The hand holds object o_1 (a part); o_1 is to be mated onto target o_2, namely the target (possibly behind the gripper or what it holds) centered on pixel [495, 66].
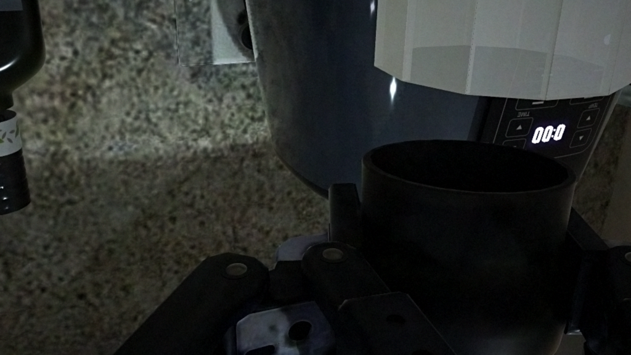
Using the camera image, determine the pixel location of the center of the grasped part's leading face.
(466, 161)
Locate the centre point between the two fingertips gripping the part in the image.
(438, 212)
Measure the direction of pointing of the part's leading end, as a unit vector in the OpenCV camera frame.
[0.02, -0.96, -0.29]
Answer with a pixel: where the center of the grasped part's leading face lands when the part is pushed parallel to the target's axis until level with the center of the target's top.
(481, 40)
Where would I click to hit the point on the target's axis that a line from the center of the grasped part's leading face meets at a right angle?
(476, 210)
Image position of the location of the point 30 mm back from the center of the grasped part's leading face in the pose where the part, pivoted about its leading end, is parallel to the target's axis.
(452, 276)
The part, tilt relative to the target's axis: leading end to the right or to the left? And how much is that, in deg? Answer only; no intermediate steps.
Left, 1.7°
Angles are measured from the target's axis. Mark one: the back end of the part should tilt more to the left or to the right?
left
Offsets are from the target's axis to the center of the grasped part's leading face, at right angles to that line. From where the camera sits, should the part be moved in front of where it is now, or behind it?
in front
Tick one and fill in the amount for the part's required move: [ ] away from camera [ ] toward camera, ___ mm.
Toward camera, 25.2 mm
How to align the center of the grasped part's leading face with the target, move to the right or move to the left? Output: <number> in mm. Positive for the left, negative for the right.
-3.2
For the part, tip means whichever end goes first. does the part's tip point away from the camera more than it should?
yes
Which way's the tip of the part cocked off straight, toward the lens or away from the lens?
Away
